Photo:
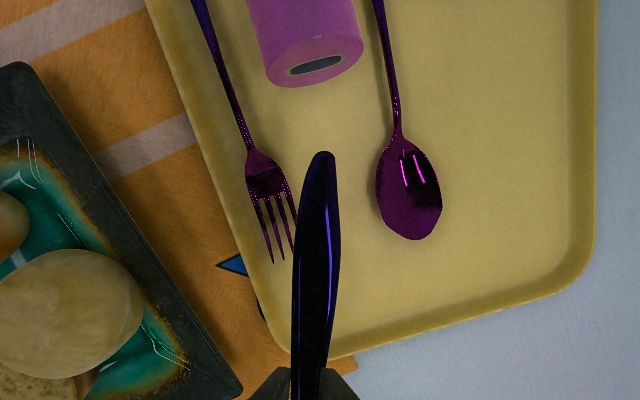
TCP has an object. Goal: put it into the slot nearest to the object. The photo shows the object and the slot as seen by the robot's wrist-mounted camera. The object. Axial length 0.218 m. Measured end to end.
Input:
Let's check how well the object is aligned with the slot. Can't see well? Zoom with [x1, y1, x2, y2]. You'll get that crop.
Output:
[230, 0, 610, 380]
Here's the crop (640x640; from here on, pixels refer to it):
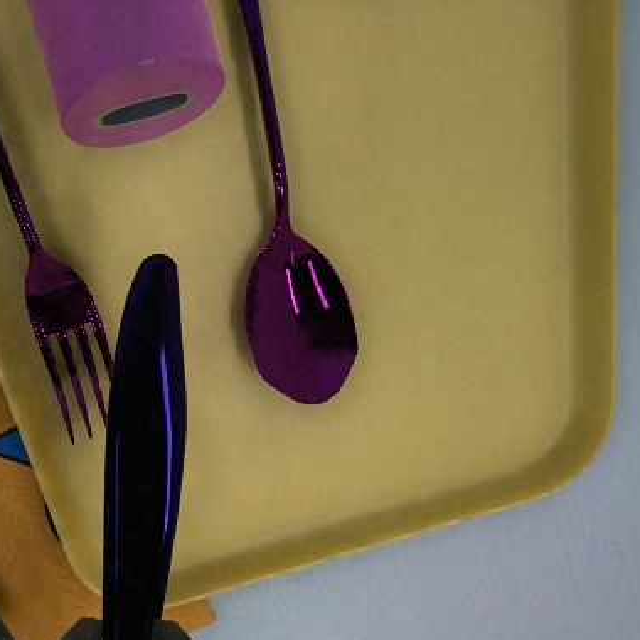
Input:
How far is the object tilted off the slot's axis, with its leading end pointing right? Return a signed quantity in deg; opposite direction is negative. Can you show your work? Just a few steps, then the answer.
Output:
Leading end at (159, 253)
50 mm back along its center line: (142, 476)
If it were straight, that would be at (219, 469)
The difference has a component of 74.8 px left
At about 4.41 px/mm, that's 74.8 / 4.41 = 17.0 mm
Its back end leans asin(17.0 / 50) = 20° that way, so its leading end points right
=> 20
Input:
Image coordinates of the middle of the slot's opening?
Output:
(144, 110)
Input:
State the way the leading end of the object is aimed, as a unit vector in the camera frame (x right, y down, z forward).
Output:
[0.08, -1.00, -0.06]
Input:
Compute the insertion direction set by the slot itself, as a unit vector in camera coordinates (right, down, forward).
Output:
[-0.27, -0.96, -0.05]
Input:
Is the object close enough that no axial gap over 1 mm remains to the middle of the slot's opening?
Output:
no
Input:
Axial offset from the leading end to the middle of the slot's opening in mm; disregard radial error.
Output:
31.1 mm
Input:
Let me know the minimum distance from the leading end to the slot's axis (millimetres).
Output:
5.3 mm
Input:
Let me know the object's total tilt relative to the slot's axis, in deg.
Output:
20°
